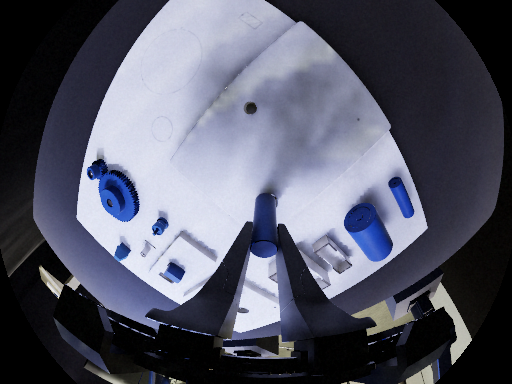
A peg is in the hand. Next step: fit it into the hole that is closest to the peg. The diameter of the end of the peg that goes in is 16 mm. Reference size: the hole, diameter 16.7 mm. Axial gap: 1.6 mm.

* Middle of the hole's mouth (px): (267, 202)
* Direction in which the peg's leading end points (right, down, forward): [0.06, -0.52, 0.85]
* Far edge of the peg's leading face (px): (265, 209)

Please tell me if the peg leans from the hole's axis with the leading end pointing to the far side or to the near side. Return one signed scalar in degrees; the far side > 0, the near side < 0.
-6

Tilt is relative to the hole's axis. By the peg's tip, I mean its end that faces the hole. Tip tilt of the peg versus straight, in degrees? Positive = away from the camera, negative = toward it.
-6°
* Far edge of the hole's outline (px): (267, 211)
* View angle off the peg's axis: 34 degrees
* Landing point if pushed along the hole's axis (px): (265, 200)

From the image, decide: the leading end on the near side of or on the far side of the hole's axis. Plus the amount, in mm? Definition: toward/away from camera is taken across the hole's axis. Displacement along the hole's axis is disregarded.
Near side, 2 mm
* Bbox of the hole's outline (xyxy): [256, 193, 277, 211]
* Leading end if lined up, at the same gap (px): (267, 203)
